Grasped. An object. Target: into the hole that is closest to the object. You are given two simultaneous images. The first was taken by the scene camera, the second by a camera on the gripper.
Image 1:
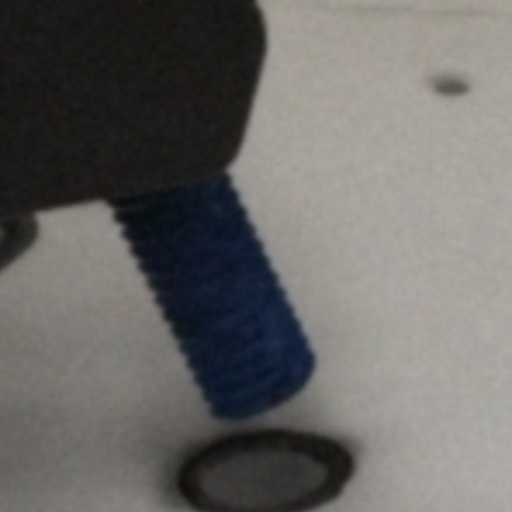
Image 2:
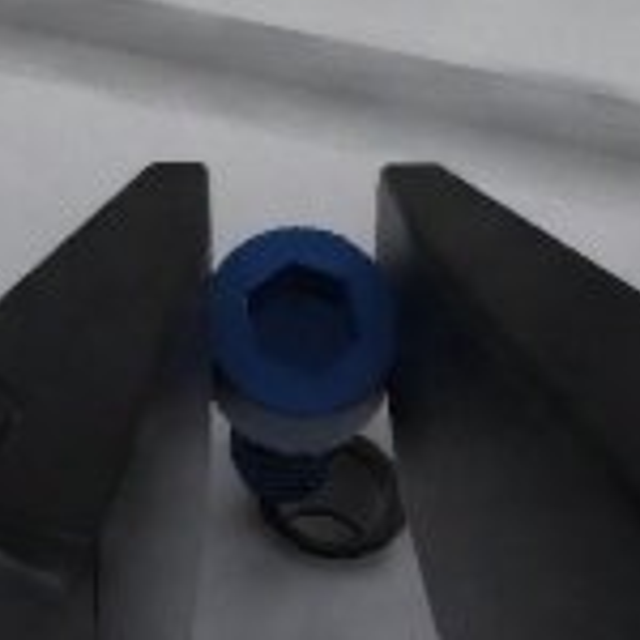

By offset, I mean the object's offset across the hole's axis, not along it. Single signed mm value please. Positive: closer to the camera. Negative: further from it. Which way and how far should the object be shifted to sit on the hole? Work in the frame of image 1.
4.1
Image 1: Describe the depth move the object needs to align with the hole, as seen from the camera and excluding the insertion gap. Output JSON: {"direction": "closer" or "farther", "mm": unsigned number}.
{"direction": "closer", "mm": 4.1}
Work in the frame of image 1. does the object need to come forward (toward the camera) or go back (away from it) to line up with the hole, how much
forward, 4.1 mm
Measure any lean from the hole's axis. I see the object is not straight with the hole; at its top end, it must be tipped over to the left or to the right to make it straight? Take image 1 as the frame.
It must be tipped to the right.
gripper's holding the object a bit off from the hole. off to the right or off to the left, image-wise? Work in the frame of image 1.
to the right
